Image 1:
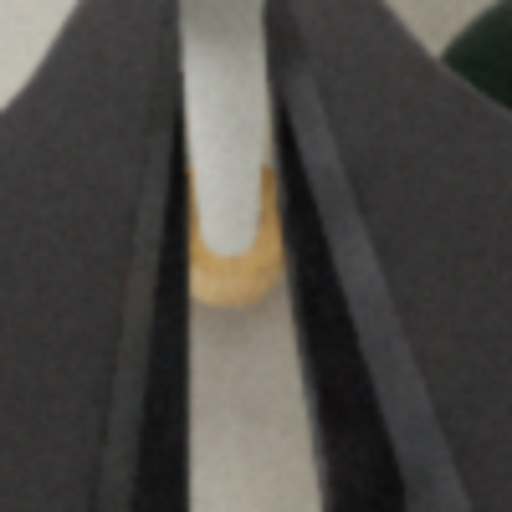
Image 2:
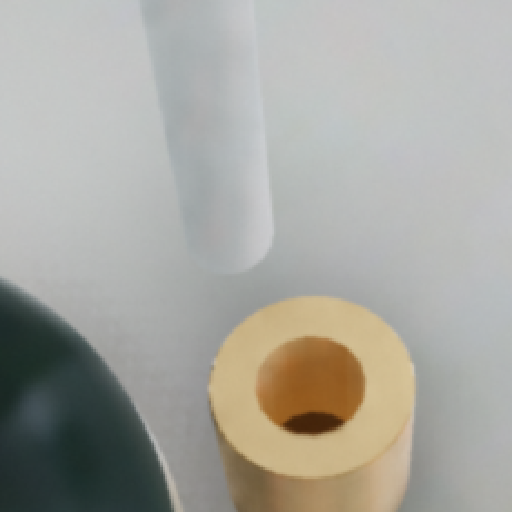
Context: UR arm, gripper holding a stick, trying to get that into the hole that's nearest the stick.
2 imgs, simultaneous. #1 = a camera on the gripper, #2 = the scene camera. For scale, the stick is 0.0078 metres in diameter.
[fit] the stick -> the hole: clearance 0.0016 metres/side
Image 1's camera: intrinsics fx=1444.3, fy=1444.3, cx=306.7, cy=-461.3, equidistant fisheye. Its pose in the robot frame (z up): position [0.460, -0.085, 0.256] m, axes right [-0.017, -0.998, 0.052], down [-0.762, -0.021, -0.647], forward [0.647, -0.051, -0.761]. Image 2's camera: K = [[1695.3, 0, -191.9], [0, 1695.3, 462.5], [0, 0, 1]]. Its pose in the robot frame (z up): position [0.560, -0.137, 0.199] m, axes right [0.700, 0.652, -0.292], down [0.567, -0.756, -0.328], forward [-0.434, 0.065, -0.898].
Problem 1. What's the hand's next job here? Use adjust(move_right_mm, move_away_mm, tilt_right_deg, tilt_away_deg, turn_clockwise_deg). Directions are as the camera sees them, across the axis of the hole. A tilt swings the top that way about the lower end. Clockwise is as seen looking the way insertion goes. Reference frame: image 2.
adjust(6.1, -5.7, 0, -1, 0)
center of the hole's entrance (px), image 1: (228, 215)
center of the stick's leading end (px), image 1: (229, 231)
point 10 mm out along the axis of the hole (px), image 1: (228, 200)
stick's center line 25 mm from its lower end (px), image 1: (227, 188)
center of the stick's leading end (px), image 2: (229, 239)
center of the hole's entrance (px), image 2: (310, 385)
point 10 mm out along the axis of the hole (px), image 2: (307, 348)
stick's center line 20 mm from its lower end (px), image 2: (213, 129)
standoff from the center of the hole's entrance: 24.7 mm
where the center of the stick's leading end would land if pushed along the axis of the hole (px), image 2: (245, 342)
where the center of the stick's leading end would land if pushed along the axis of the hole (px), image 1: (228, 265)

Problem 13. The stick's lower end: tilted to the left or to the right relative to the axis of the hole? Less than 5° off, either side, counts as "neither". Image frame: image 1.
neither

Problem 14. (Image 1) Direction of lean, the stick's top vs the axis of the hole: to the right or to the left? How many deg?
left, 1°
